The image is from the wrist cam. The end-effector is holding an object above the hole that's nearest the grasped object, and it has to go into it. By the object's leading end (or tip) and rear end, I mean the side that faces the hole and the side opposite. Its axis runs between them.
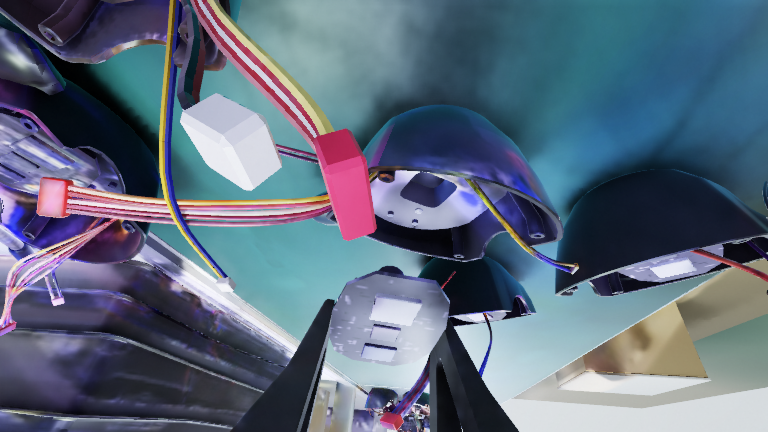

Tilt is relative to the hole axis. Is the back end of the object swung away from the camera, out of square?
No
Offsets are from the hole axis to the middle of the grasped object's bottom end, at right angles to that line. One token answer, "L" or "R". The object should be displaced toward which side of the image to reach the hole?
R
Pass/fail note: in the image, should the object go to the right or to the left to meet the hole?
To the right
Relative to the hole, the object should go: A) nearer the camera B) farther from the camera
A
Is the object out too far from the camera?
Yes
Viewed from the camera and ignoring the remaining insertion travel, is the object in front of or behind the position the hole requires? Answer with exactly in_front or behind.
behind
